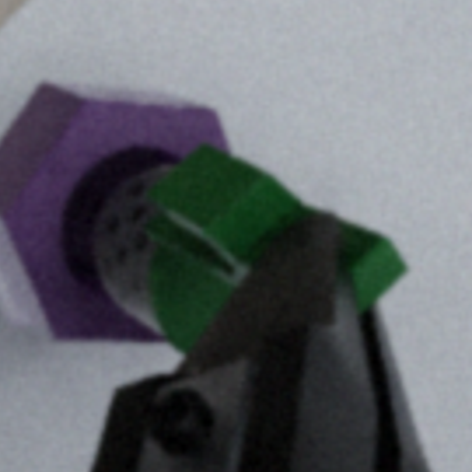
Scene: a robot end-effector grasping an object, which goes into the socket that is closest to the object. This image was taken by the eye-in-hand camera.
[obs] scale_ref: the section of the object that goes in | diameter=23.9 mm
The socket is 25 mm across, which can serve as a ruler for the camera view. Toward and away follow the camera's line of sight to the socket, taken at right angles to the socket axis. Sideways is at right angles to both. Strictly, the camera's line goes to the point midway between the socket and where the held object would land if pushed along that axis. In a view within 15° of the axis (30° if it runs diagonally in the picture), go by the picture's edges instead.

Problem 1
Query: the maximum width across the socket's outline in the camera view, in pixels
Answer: 163 px
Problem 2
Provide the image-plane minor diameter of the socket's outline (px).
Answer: 144 px
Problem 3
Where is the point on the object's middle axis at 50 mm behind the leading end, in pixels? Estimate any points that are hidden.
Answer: [327, 328]
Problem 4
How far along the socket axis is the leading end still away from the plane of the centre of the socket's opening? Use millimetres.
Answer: 2.1 mm
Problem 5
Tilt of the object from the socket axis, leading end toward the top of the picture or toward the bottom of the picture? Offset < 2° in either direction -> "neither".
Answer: neither
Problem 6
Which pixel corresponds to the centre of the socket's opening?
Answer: [137, 226]
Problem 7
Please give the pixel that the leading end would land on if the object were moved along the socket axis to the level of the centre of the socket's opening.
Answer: [148, 231]
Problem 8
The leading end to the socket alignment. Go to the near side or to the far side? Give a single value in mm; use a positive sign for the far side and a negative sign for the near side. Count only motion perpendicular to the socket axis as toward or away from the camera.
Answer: -2.1
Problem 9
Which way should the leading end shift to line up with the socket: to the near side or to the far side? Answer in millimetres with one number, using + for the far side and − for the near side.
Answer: -2.1
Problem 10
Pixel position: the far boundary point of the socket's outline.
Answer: [198, 261]
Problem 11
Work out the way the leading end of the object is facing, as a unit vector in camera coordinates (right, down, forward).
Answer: [-0.41, -0.25, 0.88]
